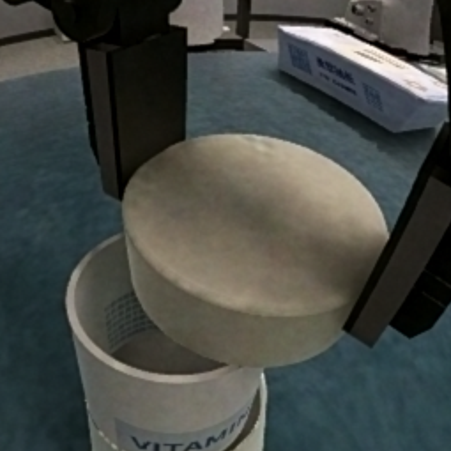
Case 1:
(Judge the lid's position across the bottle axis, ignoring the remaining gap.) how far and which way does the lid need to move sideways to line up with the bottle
16 mm left

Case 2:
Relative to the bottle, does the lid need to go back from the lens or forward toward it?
Forward toward the lens, 8 mm.

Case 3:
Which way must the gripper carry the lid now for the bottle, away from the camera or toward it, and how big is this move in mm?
Toward the camera, 8 mm.

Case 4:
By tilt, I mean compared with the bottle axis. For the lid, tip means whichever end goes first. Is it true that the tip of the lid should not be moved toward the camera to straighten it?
No

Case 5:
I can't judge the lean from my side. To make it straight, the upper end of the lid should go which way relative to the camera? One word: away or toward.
away
